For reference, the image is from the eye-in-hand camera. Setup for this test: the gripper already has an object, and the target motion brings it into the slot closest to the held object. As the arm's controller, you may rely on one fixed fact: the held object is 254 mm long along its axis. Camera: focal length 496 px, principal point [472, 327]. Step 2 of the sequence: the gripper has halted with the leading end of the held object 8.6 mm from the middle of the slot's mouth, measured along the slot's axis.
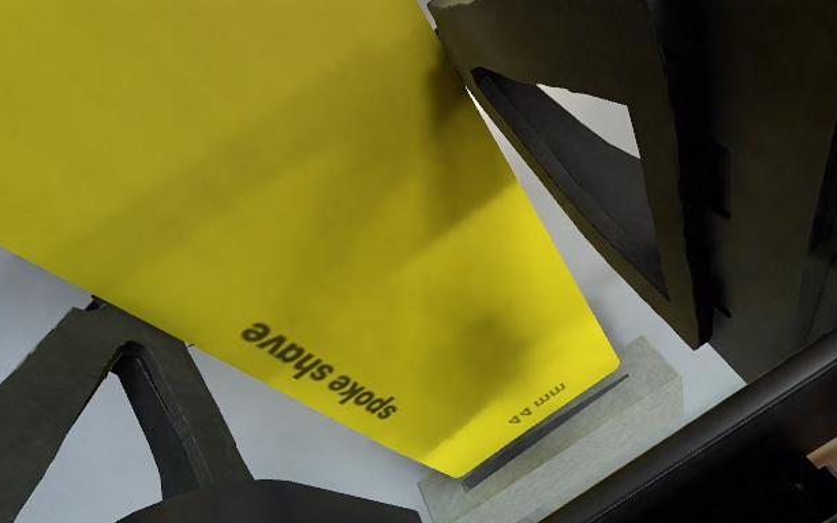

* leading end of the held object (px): [537, 422]
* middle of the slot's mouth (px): [543, 429]
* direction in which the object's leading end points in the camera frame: [0.46, 0.49, 0.74]
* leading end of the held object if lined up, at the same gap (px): [537, 422]
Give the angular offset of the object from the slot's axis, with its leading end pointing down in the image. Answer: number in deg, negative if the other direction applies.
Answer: 2.0
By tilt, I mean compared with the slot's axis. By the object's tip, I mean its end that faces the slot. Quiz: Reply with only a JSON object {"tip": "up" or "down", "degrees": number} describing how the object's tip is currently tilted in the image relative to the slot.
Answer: {"tip": "down", "degrees": 2.0}
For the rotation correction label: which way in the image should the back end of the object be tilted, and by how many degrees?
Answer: Right, 6.4°
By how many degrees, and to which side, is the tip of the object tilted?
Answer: 6.4° to the right
